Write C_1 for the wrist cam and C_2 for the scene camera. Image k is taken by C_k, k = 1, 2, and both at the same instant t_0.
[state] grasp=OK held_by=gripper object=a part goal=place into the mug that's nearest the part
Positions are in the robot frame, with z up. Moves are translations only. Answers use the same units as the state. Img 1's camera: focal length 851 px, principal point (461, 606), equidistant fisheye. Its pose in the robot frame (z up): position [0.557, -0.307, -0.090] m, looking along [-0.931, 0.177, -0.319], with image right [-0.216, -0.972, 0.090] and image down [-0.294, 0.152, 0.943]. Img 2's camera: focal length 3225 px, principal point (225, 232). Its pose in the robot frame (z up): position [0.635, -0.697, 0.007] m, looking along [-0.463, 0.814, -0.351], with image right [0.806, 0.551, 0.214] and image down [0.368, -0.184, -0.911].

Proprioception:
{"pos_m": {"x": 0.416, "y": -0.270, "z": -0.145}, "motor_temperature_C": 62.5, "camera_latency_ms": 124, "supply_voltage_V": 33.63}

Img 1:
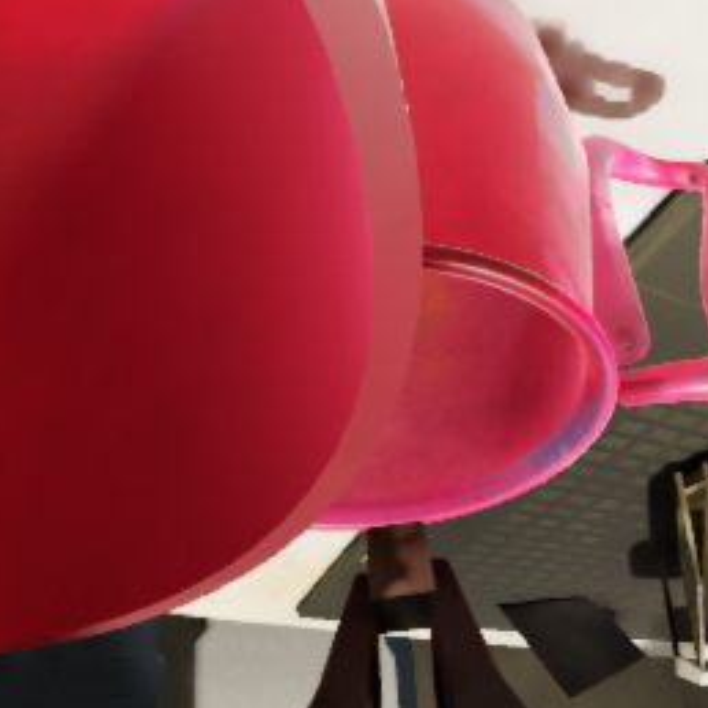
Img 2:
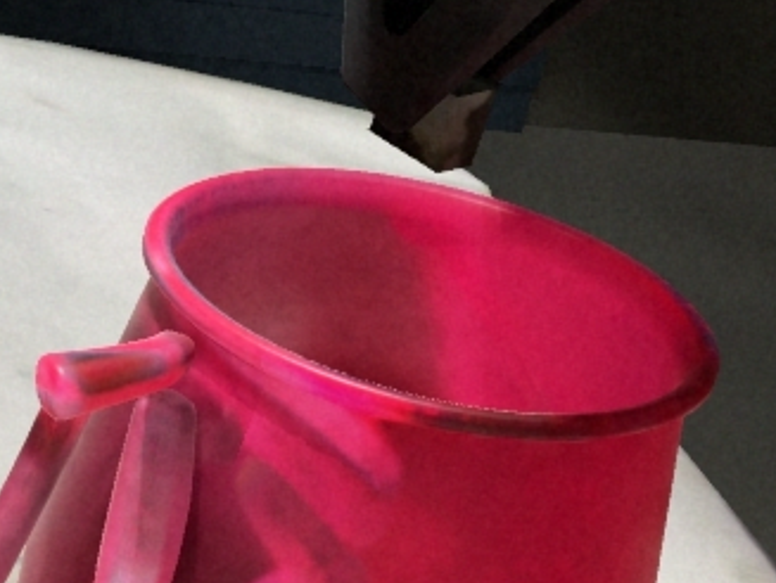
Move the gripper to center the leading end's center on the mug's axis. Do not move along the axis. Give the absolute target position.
{"x": 0.422, "y": -0.267, "z": -0.145}
